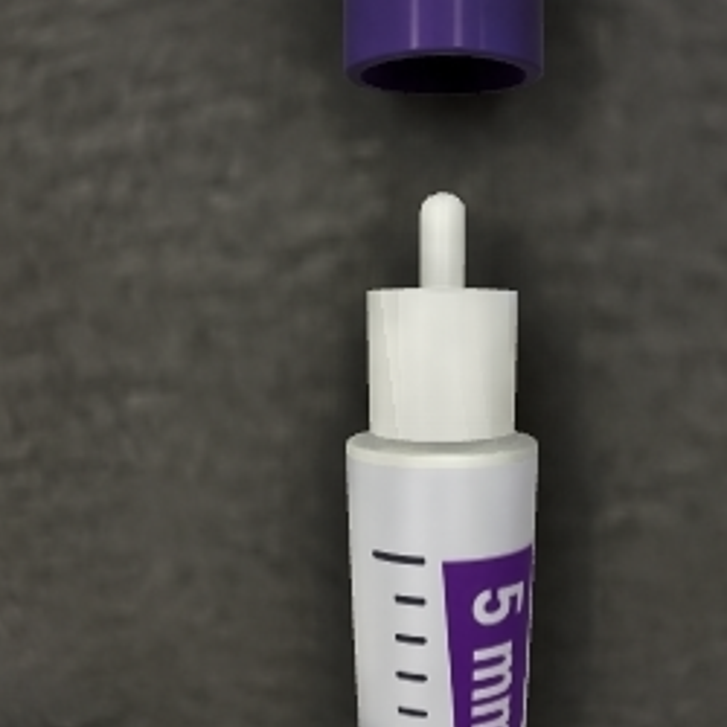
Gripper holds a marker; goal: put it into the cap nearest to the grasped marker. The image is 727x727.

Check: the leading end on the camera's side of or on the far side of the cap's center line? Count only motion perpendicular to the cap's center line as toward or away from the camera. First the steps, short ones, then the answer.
Leading end at (442, 192), cap at (443, 76)
Gap along the axis ≈ 10.0 mm
Pushed straight in, it lands at (442, 71)
Its miss has a component of 4.6 px towards the camera
Scale that way ≈ 3.04 px/mm
Offset = 4.6 / 3.04 = 1.5 mm
Answer: camera's side
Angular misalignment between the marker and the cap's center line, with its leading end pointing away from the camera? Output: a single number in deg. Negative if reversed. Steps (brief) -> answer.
If it were straight, the marker would be seen about 84° from end-on
It's seen about 82° from end-on
Its tail end leans 84 - 82 = 2° towards the camera, so its leading end points away from the camera
Answer: +2
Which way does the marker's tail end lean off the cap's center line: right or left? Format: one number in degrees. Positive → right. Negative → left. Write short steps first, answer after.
Leading end at (442, 192)
30 mm back along its center line: (442, 561)
If it were straight, that would be at (444, 557)
The difference has a component of 2.0 px left
At about 11.97 px/mm, that's 2.0 / 11.97 = 0.2 mm
Its tail end leans asin(0.2 / 30) = 0° that way
Answer: 0
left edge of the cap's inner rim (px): (359, 78)
